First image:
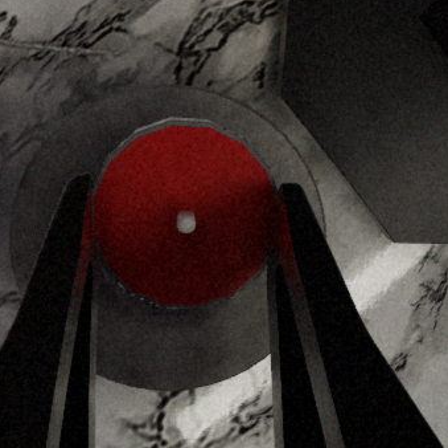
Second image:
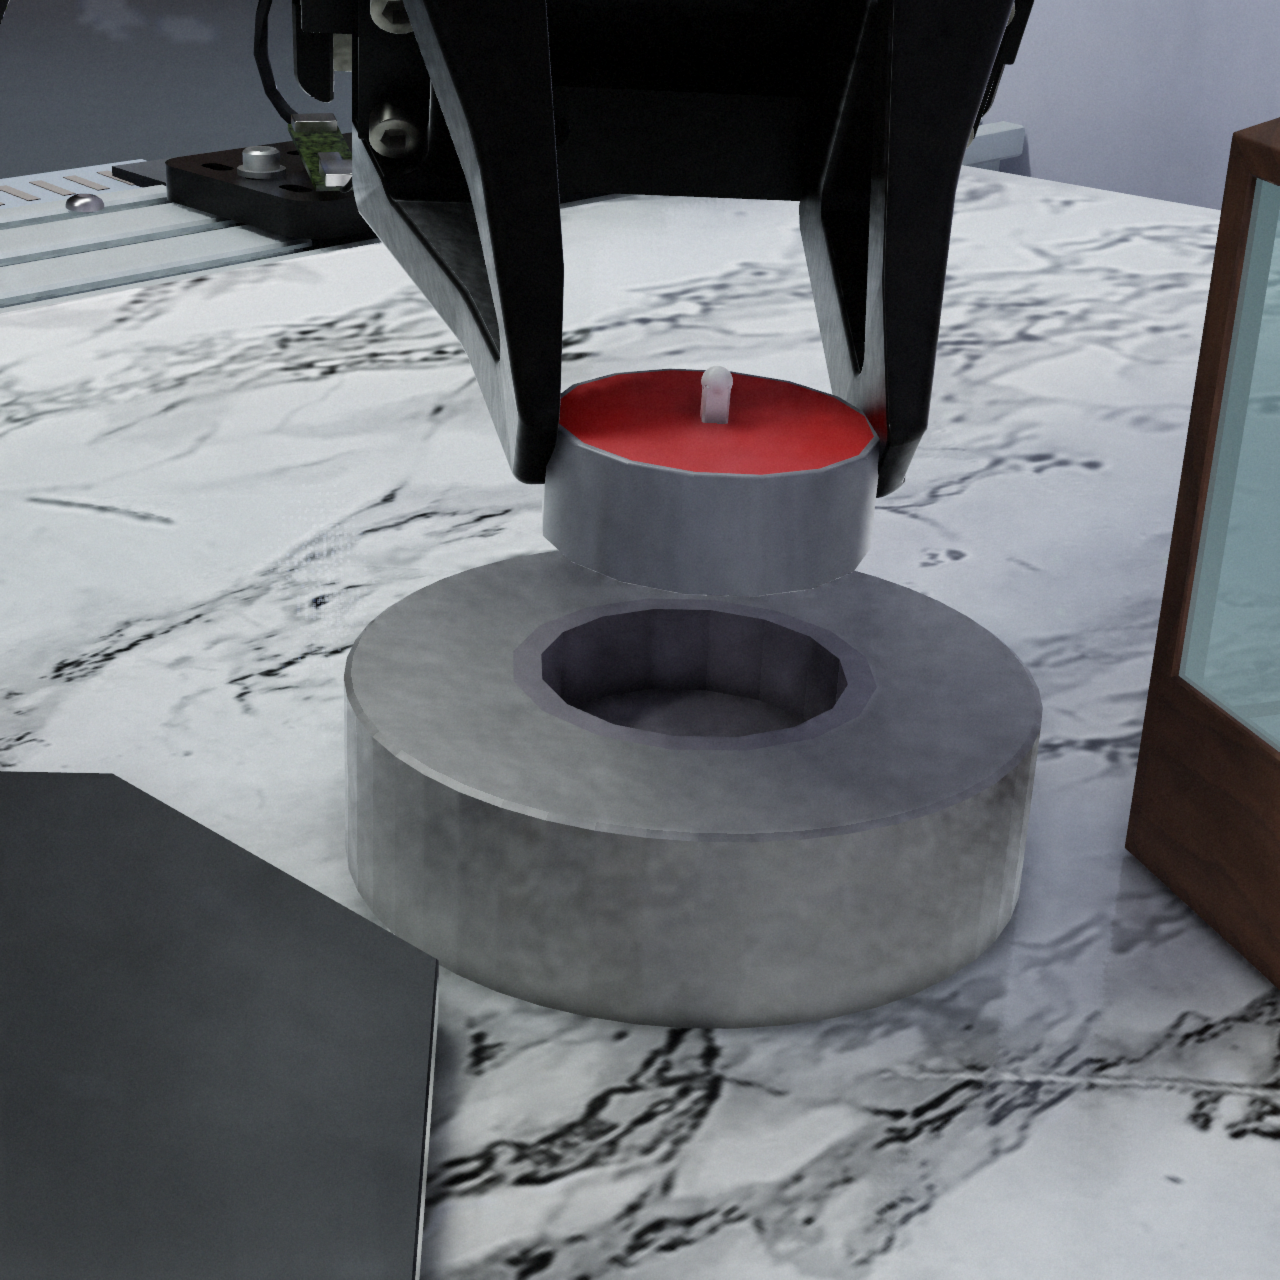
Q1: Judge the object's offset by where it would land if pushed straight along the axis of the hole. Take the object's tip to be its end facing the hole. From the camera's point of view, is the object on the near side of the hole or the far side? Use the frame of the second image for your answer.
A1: The near side.
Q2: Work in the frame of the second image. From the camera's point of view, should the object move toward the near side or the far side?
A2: Toward the far side.
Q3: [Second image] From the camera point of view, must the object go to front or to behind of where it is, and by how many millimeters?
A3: To behind, 18.3 mm
